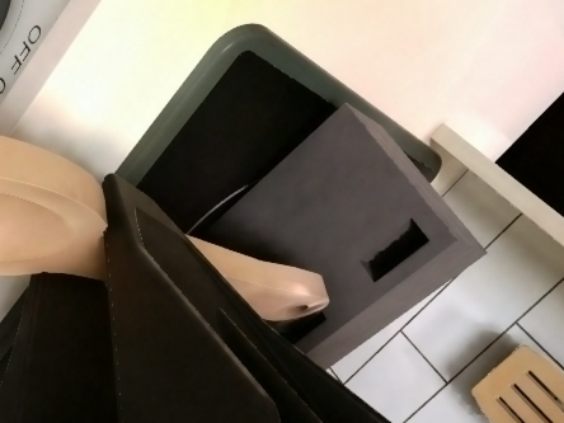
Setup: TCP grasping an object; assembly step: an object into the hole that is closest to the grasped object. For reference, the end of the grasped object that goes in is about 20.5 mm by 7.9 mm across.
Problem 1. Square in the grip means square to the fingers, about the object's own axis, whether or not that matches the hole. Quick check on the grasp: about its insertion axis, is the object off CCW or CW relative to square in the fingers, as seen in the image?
CW
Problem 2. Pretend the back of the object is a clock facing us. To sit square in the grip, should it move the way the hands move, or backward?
It should move backward, 15°.
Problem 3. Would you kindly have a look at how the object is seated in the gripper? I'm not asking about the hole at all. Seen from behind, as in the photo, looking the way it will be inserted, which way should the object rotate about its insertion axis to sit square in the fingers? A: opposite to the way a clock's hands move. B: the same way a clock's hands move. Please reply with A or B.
A
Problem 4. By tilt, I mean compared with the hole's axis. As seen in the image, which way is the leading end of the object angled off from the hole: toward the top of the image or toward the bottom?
bottom
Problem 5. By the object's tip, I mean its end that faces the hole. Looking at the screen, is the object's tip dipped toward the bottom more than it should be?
Yes
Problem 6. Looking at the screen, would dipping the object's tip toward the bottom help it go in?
No
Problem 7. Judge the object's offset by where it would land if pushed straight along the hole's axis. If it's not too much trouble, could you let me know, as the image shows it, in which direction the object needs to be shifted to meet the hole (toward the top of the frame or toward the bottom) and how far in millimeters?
Toward the bottom of the frame, 8 mm
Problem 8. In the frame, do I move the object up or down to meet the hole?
down
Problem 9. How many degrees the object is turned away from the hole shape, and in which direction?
15° clockwise
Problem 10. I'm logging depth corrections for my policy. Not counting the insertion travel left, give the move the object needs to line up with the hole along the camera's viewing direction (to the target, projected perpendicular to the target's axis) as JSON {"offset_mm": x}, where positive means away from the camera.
{"offset_mm": 9}
